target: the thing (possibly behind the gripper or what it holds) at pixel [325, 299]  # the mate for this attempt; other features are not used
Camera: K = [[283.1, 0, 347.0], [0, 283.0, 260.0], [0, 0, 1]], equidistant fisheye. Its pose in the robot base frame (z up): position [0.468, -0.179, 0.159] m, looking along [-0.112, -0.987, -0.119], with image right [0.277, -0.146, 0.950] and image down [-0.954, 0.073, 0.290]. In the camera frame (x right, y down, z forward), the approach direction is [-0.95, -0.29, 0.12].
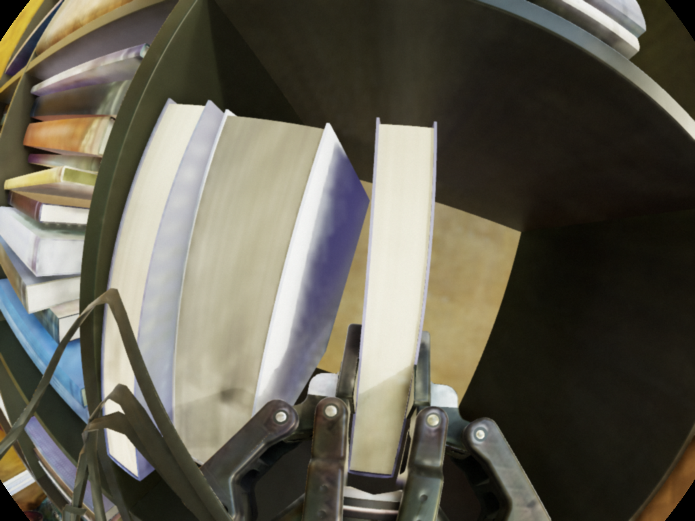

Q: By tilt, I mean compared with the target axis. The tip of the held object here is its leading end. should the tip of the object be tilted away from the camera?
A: no
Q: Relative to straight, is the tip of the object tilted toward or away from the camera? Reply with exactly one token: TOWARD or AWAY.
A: AWAY
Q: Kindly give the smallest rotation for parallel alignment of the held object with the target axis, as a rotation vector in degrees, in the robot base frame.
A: [1, -12, 0]
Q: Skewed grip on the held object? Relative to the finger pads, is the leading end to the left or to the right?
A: Left
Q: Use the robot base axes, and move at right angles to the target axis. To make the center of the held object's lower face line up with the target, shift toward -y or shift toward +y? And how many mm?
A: Can't tell exactly from this view: probably between 1.0 mm +y and 13.0 mm +y. I'd look again from closer, or from another side.
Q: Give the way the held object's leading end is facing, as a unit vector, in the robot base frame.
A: [-0.21, -0.02, -0.98]
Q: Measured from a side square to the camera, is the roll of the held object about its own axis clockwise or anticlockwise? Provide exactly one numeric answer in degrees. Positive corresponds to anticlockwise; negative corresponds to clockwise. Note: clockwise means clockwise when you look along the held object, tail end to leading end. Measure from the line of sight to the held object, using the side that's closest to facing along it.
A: 10.2
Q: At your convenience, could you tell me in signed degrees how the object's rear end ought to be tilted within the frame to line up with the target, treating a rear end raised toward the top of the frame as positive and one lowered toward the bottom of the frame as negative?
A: -11.5°
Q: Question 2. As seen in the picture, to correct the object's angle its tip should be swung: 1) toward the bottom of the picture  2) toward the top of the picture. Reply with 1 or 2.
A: 2
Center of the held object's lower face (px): x=379, y=277
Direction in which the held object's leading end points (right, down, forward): [-0.98, -0.09, 0.16]
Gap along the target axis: 36.3 mm
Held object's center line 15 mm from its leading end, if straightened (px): x=397, y=283
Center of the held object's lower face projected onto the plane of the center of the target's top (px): x=336, y=264
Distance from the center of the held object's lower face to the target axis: 30.0 mm
